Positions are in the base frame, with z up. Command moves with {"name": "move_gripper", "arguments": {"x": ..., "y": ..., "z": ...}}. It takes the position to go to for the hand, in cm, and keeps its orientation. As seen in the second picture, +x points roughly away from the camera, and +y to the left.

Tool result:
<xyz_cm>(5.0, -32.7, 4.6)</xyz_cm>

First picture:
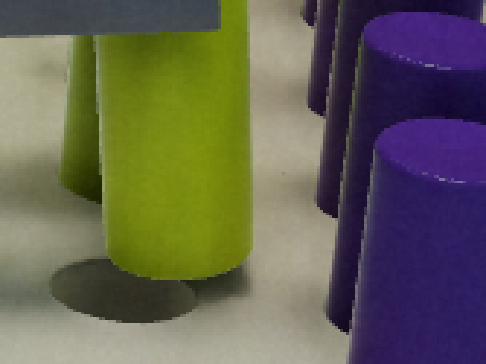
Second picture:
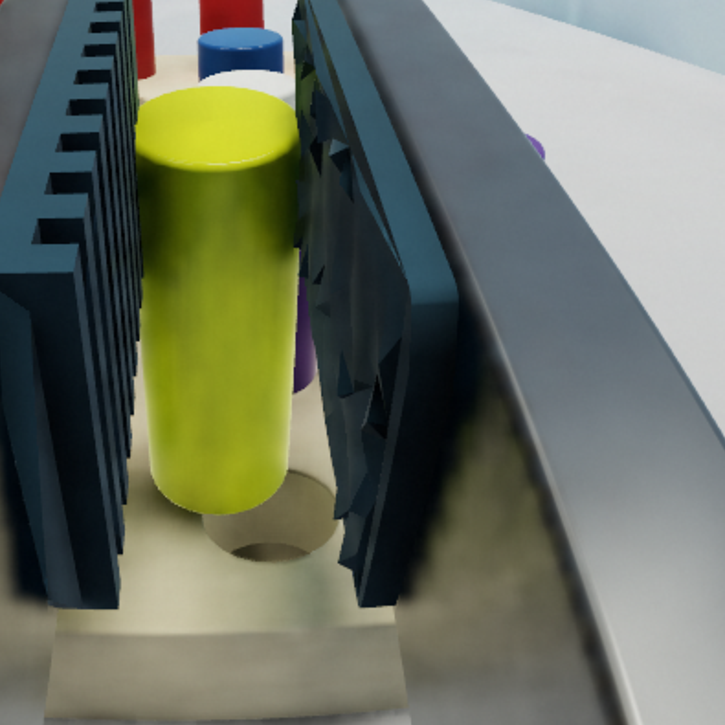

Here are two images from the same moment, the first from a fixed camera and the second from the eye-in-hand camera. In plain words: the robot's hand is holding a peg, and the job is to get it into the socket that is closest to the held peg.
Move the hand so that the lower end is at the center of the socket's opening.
{"name": "move_gripper", "arguments": {"x": 4.5, "y": -33.3, "z": 4.4}}
